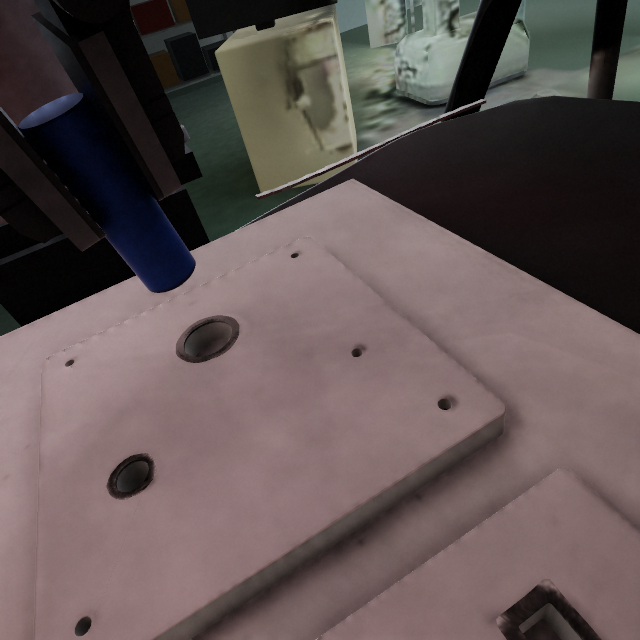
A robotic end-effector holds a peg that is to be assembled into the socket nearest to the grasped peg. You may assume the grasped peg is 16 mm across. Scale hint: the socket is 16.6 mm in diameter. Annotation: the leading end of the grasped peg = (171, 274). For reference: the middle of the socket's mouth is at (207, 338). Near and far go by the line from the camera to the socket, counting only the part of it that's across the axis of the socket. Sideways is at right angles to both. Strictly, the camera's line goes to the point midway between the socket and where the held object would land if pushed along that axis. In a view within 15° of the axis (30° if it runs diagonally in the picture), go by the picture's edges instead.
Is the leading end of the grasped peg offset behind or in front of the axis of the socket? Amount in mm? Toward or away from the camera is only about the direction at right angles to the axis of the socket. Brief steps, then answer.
Bottom at (171, 274), socket at (207, 338)
Gap along the axis ≈ 26.7 mm
Pushed straight in, it lands at (206, 337)
Its miss has a component of 0.7 px away from the viewer
Scale that way ≈ 1.8 px/mm
Offset = 0.7 / 1.8 = 0.4 mm
=> behind, 0.4 mm
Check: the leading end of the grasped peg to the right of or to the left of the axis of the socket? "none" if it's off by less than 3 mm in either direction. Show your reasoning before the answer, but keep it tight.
Bottom at (171, 274), socket at (207, 338)
Gap along the axis ≈ 26.7 mm
Pushed straight in, it lands at (206, 337)
Its miss has a component of 0.9 px to the left
Scale that way ≈ 3.07 px/mm
Offset = 0.9 / 3.07 = 0.3 mm
=> none
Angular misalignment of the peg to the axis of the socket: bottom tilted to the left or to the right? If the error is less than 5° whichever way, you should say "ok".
right
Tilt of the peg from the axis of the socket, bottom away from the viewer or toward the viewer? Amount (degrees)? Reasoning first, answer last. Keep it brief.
If it were straight, the peg would be seen about 62° from end-on
It's seen about 58° from end-on
Its tail end leans 62 - 58 = 4° toward the viewer, so its bottom points away from the viewer
=> away, 4°
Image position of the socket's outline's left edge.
(184, 350)
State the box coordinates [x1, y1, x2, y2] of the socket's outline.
[184, 320, 232, 356]
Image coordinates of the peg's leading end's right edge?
(195, 260)
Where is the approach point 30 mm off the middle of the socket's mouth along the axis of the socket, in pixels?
(168, 265)
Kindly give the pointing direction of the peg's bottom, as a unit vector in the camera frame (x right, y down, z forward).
[0.28, 0.64, 0.72]
